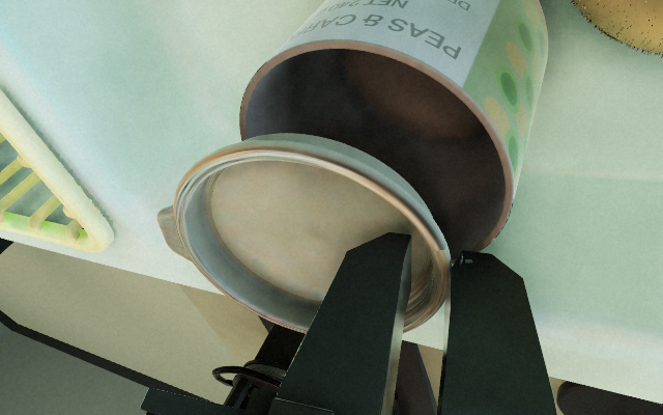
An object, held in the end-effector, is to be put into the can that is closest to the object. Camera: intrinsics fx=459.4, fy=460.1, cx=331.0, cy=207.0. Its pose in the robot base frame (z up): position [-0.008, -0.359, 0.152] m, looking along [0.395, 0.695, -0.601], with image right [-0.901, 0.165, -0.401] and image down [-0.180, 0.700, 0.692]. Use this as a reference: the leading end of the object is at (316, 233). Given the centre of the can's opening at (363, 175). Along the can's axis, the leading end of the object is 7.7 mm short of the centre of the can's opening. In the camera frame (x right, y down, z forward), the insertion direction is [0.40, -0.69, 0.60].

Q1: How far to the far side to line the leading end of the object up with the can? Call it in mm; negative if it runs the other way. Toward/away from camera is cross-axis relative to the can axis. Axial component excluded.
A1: -17.8
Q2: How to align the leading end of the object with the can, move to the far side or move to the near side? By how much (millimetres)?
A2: Near side, 17.8 mm
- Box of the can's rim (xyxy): [245, 49, 505, 263]
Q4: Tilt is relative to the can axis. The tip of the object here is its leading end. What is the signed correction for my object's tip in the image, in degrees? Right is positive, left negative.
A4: 6.9°
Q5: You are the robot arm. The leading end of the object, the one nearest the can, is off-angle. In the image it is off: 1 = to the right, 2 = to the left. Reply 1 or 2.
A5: 2
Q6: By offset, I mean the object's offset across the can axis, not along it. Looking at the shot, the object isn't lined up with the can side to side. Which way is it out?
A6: Left
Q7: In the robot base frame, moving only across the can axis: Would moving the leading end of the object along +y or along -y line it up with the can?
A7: -y
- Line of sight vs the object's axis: 50.5 deg
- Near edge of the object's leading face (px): (360, 148)
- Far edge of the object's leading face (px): (286, 291)
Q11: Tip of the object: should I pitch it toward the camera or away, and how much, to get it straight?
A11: Toward, 6.6°
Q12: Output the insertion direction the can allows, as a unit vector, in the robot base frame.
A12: [0.00, 0.00, -1.00]
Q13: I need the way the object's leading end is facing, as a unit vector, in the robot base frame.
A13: [0.16, 0.04, -0.99]
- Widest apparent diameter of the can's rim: 276 px
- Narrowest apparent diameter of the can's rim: 191 px
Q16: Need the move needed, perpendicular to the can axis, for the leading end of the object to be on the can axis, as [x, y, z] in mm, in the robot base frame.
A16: [-11.1, -14.1, 0.0]
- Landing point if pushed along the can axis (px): (328, 211)
